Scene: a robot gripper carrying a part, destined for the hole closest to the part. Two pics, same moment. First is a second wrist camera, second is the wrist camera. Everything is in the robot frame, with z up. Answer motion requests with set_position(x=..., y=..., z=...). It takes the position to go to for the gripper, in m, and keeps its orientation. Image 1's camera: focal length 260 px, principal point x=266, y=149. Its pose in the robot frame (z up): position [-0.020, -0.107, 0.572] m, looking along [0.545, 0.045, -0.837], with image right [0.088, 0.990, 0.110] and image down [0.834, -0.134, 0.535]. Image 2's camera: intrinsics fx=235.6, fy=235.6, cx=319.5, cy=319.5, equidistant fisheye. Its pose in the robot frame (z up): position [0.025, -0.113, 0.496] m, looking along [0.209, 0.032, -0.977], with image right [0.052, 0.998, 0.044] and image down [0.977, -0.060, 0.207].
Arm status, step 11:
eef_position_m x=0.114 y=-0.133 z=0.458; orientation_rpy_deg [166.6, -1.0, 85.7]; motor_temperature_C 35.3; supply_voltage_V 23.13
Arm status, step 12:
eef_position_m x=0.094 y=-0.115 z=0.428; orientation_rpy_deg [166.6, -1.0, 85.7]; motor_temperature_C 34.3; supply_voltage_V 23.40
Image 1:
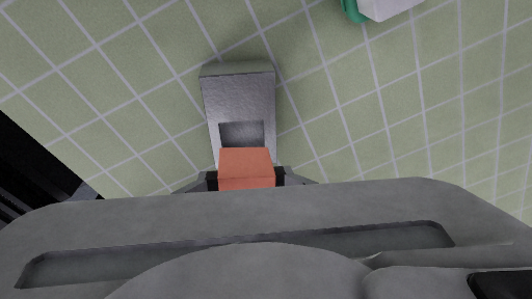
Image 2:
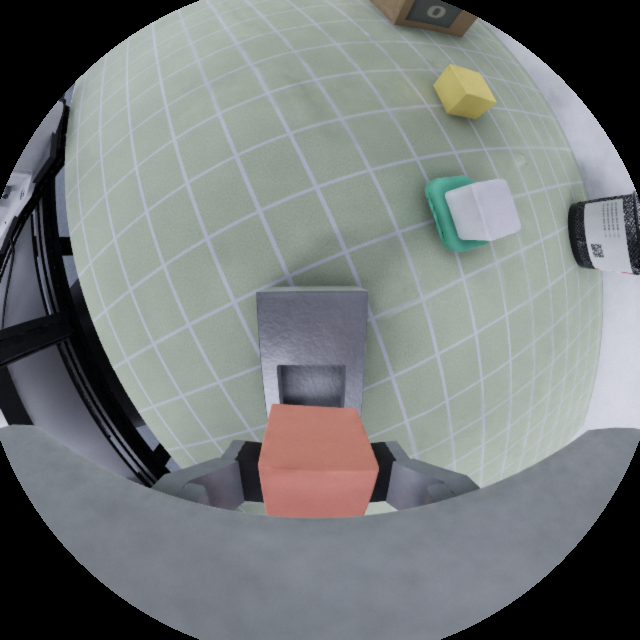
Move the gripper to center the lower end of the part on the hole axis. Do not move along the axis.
set_position(x=0.092, y=-0.115, z=0.428)
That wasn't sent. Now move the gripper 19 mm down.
set_position(x=0.094, y=-0.115, z=0.409)
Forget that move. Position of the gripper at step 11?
x=0.114 y=-0.133 z=0.458
